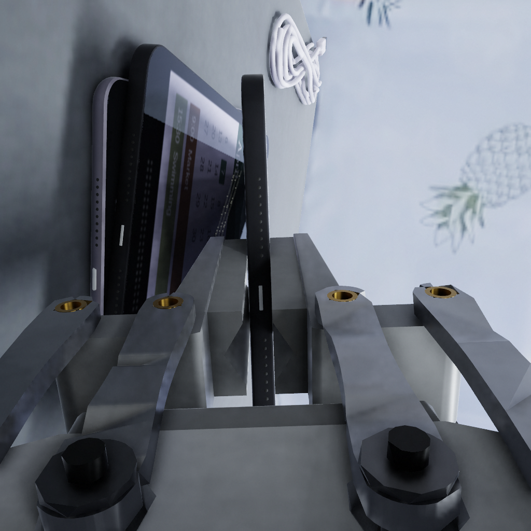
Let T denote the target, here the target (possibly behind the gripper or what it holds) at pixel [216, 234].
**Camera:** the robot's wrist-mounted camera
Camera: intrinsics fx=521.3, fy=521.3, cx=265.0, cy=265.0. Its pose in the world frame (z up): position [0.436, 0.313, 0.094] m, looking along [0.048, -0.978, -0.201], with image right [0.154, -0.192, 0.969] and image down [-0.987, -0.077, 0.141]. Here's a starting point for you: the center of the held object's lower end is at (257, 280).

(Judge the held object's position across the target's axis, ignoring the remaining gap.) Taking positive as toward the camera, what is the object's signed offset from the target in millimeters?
+20.0 mm
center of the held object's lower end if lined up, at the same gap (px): (271, 242)
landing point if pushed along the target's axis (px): (198, 271)
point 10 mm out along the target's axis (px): (235, 237)
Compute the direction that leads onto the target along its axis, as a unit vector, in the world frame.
[0.00, 0.00, -1.00]
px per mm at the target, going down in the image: 1.9
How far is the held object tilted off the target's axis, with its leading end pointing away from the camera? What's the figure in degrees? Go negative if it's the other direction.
-11
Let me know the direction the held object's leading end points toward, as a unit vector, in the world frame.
[-0.19, 0.18, -0.97]
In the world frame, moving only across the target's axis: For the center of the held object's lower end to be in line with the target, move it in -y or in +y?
-y
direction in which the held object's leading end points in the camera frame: [-1.00, 0.04, 0.01]
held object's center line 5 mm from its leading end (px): (267, 280)
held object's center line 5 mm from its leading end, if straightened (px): (267, 282)
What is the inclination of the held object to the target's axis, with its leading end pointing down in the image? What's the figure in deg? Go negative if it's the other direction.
10
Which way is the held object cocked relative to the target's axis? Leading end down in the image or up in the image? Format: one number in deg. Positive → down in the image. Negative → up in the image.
10
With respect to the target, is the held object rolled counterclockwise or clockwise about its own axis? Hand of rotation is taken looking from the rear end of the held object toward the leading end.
clockwise
